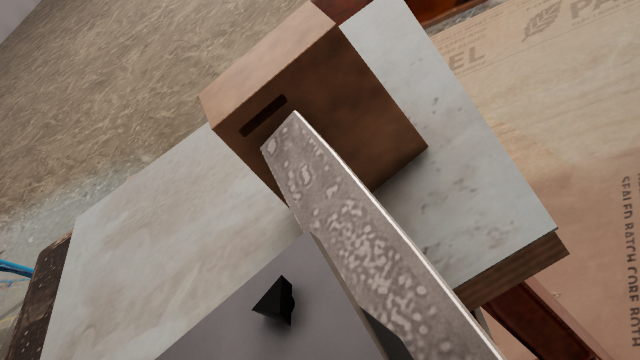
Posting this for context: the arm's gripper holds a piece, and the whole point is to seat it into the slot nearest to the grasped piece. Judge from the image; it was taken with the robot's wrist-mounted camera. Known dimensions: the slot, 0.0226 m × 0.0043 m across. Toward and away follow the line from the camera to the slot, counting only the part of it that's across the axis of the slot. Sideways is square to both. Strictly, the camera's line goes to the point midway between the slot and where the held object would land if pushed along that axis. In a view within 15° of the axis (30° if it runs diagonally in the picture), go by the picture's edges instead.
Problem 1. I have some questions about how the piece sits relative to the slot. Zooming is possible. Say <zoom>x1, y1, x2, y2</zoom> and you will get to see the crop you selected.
<zoom>170, 40, 380, 250</zoom>
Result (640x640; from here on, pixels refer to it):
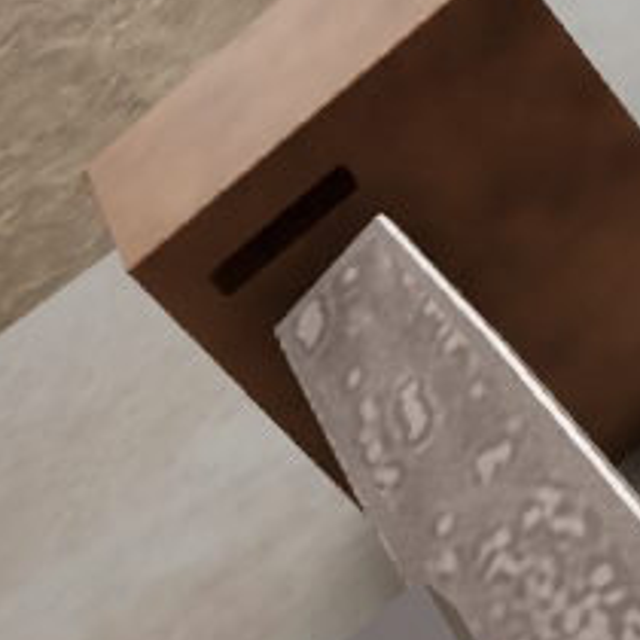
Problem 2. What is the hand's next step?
Swing the piece's tail end 3 degrees to the left and 13 degrees toward the viewer, pivoting on its leading end. Turn it 10 degrees clockwise, as seen from its tail end. Shift the piece 2.4 mm to the left. Then slide it straight in.
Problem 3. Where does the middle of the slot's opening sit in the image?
[283, 231]
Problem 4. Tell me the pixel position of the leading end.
[333, 278]
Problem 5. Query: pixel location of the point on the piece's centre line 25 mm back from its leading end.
[416, 396]
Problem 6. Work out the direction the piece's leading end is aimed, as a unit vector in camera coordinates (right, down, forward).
[-0.41, -0.57, 0.71]
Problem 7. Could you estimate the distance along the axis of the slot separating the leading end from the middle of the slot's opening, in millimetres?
19.1
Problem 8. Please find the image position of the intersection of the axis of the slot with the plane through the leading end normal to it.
[316, 289]
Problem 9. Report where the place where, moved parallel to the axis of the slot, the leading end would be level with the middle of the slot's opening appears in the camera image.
[299, 219]
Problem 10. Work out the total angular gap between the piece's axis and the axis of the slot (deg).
13
